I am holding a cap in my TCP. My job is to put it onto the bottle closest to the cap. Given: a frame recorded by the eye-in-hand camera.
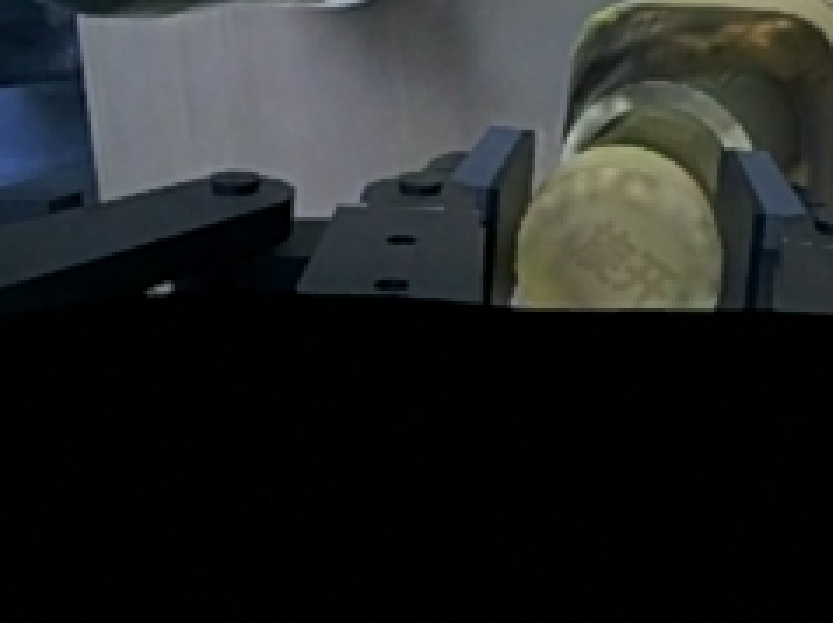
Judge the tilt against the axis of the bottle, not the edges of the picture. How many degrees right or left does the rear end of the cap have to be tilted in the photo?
14° left.

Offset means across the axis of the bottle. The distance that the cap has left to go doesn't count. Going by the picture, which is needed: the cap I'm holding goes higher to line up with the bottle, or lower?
higher

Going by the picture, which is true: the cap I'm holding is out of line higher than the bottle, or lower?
lower

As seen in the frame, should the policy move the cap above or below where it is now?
Above

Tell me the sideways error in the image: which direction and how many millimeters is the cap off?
Left, 2 mm
